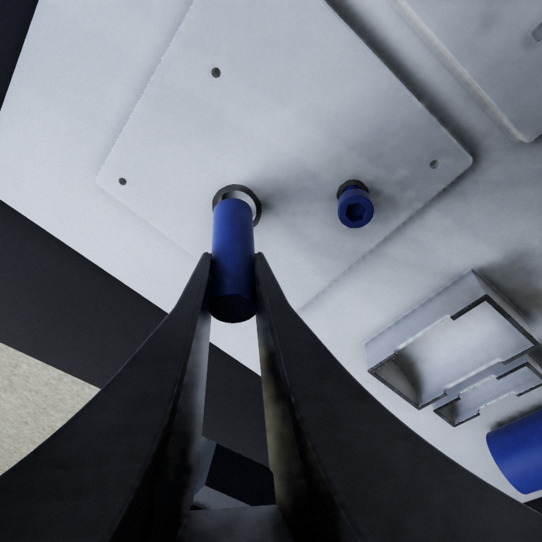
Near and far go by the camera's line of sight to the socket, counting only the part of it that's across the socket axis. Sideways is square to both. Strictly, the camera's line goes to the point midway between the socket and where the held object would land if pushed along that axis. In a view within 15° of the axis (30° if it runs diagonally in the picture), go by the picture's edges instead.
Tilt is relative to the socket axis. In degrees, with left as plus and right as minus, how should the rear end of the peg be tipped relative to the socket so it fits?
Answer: +18°
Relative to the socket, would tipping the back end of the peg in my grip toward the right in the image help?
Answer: No
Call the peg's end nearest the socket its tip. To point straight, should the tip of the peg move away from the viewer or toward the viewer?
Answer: away
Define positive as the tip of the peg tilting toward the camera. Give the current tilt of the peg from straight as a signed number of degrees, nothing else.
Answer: 9
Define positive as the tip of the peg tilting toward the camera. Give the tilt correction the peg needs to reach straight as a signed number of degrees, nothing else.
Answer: -9
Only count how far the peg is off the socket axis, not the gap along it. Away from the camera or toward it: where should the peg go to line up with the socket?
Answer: Away from it
